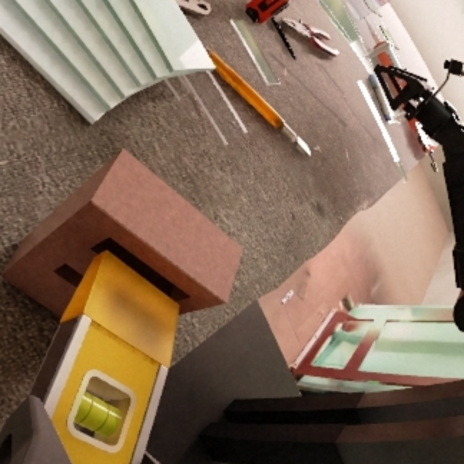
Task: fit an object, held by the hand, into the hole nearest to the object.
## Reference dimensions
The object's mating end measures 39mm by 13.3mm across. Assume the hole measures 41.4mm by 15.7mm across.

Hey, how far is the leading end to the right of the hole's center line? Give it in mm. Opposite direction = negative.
+0.4
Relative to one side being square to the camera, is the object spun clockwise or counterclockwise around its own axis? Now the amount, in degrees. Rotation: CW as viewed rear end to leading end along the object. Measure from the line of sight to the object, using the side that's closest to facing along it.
clockwise, 28 deg
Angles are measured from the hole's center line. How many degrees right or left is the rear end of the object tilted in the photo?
3° right.
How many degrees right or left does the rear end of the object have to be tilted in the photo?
3° left.
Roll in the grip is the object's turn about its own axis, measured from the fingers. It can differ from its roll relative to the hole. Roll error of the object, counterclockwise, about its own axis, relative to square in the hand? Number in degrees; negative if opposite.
0
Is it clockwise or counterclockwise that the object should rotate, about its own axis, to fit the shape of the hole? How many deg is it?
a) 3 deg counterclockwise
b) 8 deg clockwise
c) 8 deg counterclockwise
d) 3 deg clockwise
a
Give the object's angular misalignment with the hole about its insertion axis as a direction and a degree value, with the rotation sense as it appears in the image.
clockwise 3 deg
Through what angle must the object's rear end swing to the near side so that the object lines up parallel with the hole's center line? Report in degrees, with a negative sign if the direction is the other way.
-7
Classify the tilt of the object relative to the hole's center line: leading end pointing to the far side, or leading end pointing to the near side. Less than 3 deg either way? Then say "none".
far side
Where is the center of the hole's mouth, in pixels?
[140, 273]
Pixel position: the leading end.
[138, 281]
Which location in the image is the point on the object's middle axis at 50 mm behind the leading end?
[95, 397]
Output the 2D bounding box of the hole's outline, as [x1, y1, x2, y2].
[90, 236, 191, 303]
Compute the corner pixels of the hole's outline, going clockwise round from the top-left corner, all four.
[90, 248], [109, 236], [191, 297], [167, 303]
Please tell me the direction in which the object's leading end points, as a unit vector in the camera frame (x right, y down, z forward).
[0.25, -0.70, 0.67]
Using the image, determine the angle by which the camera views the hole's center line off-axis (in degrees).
62 deg
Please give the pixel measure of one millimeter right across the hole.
2.6
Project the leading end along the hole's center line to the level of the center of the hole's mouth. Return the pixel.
[141, 275]
